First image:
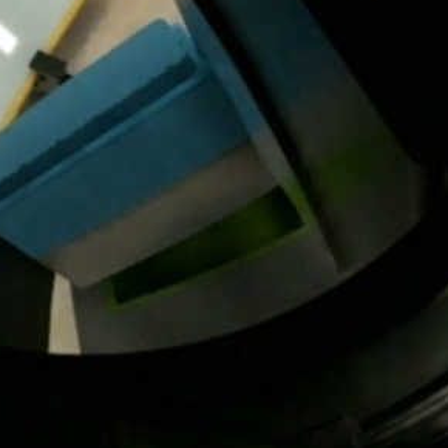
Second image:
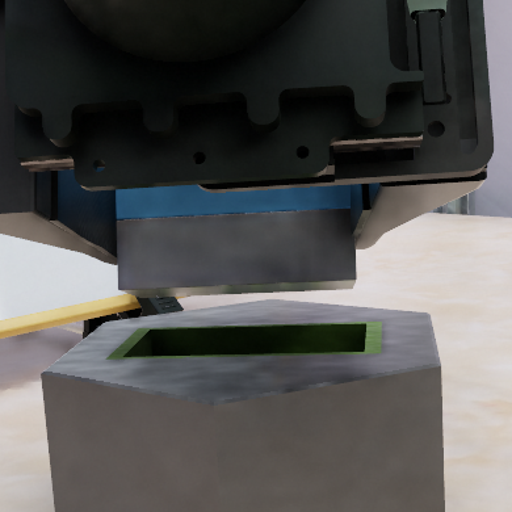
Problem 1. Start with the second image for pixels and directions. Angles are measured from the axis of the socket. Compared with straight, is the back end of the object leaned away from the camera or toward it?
Away from the camera

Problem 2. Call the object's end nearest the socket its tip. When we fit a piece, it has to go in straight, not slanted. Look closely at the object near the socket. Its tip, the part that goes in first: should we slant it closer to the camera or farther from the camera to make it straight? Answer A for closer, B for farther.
B

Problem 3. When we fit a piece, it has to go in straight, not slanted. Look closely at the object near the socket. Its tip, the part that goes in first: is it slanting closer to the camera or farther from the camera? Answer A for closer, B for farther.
A

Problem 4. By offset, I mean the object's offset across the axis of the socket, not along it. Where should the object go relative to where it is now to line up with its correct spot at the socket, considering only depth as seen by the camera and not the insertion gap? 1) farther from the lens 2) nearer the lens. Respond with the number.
2

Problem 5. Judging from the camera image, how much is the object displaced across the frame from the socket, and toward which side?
1 mm toward the left
